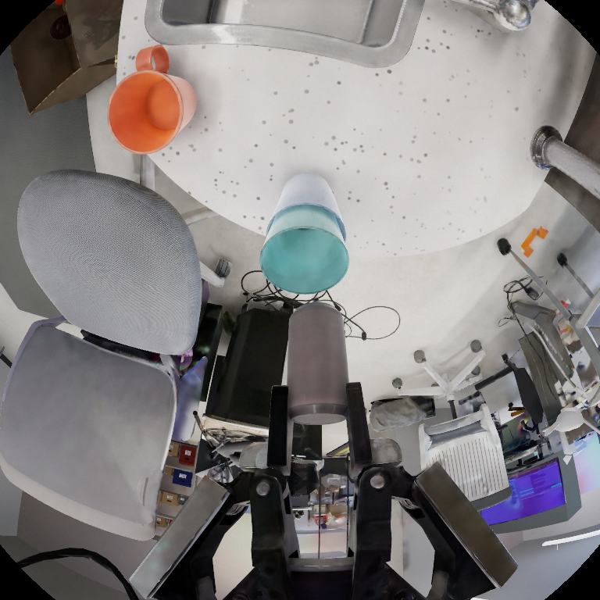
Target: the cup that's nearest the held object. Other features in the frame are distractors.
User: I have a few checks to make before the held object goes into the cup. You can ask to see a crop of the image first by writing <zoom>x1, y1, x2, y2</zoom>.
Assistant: <zoom>170, 140, 440, 410</zoom>
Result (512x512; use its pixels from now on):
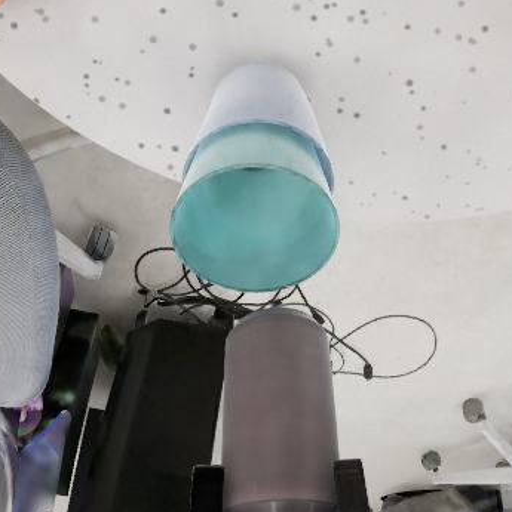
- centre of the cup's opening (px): (254, 235)
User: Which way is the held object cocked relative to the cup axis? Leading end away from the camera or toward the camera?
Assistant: toward
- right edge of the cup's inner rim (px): (335, 235)
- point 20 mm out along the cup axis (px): (253, 285)
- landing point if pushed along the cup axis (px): (275, 277)
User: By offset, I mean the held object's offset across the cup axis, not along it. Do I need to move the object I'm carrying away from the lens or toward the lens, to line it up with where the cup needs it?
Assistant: I need to move it toward the lens.
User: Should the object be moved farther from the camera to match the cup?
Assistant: No
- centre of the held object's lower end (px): (276, 333)
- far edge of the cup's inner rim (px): (255, 291)
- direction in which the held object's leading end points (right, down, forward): [0.01, -0.79, 0.62]
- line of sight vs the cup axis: 39°
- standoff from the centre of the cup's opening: 22.2 mm
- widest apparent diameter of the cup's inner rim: 162 px
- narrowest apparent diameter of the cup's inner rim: 123 px
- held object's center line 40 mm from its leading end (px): (280, 473)
